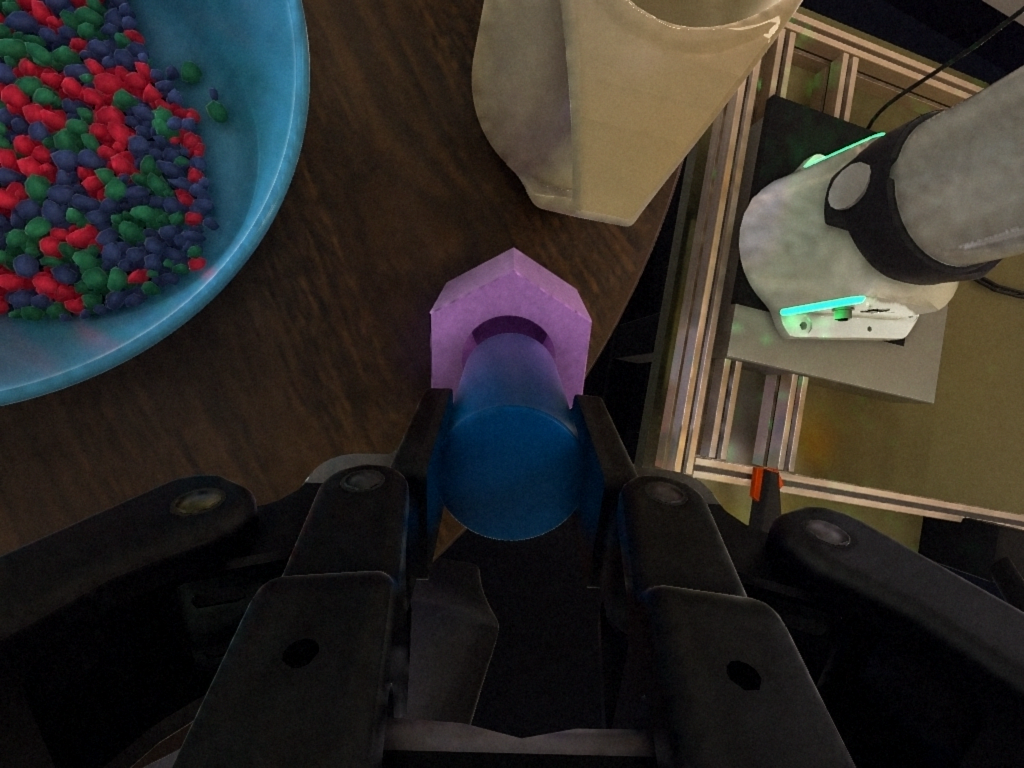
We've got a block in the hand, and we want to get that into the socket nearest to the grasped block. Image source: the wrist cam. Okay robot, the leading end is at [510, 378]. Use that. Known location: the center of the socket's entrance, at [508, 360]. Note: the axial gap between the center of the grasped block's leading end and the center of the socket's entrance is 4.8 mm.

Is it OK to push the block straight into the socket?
Not yet. Swing the block's back end 6° away from the camera, pivoting on its leading end. Shift the block 1 mm left and 4 mm toward the camera. Then slide it straight in.
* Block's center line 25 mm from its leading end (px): [510, 408]
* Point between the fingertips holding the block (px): [511, 429]
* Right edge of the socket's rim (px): [555, 362]
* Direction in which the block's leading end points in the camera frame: [-0.01, -0.33, 0.94]
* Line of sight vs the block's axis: 18°
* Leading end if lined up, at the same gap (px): [508, 367]
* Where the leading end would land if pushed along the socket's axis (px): [510, 372]
